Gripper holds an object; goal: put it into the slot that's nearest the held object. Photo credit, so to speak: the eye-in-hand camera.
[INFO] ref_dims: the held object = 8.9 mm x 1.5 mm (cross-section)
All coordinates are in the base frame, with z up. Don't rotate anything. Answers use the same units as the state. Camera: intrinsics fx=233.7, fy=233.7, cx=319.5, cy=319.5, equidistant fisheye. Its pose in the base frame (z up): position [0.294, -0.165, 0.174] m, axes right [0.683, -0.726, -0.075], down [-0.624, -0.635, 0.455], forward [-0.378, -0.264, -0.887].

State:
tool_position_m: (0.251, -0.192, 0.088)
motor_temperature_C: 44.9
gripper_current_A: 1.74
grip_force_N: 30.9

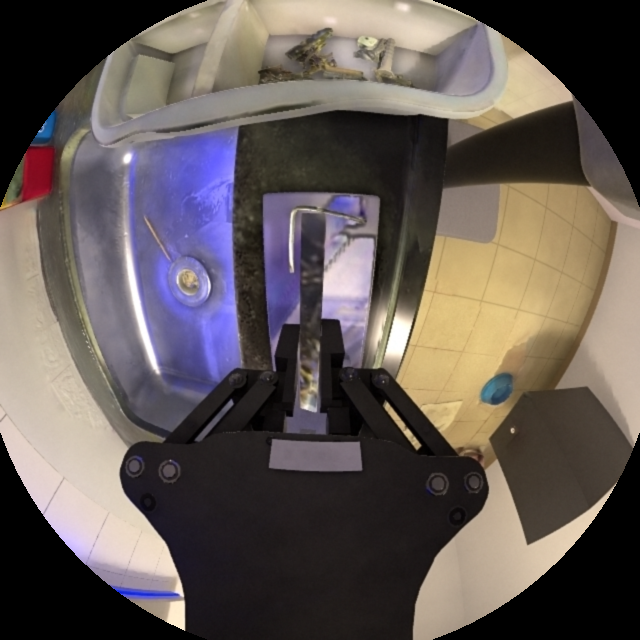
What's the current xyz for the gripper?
(0.251, -0.192, 0.088)
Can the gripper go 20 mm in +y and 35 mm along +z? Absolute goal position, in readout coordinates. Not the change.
(0.251, -0.172, 0.123)
